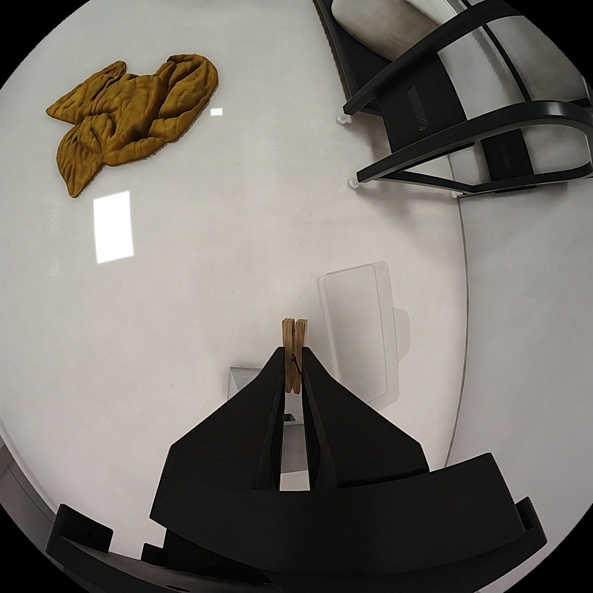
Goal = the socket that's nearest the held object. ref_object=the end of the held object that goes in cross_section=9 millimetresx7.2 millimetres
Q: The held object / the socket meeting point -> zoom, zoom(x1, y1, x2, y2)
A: zoom(230, 310, 380, 460)
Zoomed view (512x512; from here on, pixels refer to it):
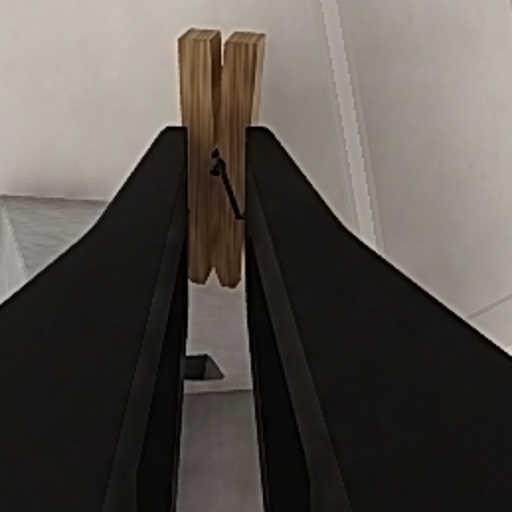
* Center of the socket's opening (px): [188, 368]
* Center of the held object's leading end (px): [217, 275]
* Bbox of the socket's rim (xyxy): [151, 354, 224, 380]
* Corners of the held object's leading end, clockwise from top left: [196, 262], [248, 269], [240, 289], [185, 282]
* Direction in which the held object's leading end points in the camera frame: [-0.02, 0.99, 0.14]
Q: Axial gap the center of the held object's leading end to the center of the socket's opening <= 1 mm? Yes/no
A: No
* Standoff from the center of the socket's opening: 17.4 mm
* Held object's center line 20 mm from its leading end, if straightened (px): [239, 147]
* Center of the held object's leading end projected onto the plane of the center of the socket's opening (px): [200, 375]
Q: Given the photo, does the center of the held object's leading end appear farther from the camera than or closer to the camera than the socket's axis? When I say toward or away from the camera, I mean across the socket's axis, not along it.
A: Closer
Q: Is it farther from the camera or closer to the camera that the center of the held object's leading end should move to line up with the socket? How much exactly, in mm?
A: 1.6 mm farther
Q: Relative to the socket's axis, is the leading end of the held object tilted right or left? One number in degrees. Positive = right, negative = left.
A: 7.2
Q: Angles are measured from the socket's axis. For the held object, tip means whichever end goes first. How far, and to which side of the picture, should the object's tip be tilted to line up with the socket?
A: 7.2° to the left
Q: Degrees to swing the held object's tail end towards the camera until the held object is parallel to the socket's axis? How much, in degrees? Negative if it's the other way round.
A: -6.6
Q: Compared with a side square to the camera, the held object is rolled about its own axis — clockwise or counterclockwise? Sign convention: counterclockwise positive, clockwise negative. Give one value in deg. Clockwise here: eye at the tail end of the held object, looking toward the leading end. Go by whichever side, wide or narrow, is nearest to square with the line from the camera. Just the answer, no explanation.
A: -12.2
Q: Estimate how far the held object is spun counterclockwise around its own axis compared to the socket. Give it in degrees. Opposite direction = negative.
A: -32.8
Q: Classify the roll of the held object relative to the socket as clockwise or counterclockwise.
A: Clockwise
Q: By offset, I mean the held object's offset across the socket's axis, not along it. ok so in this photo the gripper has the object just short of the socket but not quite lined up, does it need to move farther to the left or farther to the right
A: farther to the left
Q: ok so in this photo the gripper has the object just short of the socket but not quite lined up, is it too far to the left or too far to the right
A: too far to the right
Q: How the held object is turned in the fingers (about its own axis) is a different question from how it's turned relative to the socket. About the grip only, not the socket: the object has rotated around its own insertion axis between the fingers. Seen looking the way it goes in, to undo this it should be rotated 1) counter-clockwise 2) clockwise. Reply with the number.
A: 1
